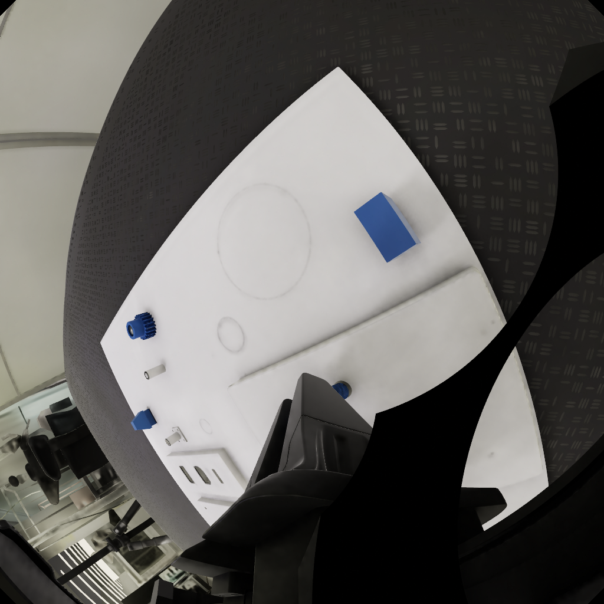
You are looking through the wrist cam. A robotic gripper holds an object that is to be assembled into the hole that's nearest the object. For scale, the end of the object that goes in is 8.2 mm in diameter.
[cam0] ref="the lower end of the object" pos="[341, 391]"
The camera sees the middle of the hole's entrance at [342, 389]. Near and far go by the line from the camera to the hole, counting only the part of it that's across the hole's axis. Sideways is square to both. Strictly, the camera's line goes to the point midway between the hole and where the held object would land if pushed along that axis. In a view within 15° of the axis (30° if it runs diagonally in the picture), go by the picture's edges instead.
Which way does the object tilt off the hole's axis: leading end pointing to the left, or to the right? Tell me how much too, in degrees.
13.9 degrees right
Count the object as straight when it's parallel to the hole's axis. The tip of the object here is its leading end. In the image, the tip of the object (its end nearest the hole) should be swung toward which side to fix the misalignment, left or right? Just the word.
left
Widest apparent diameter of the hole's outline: 19 px
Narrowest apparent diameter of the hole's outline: 16 px
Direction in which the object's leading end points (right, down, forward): [0.60, 0.02, 0.80]
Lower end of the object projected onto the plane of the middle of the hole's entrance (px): [342, 389]
